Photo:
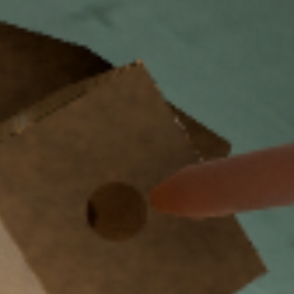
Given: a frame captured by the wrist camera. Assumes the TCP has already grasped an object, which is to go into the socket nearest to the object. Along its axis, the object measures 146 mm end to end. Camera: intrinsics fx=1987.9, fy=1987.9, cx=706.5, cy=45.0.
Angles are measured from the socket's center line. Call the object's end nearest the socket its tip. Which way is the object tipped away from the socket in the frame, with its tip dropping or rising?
dropping
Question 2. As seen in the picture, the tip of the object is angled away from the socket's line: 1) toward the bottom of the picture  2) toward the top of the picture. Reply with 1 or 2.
1
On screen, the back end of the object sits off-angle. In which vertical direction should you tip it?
Down
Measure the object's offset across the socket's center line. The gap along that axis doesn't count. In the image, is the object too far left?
No
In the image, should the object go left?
Yes
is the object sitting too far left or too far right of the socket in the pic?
too far right
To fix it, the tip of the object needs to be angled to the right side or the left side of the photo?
It needs to be angled to the right side.
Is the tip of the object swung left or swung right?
It's swung left.
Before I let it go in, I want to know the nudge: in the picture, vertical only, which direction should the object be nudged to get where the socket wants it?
Down
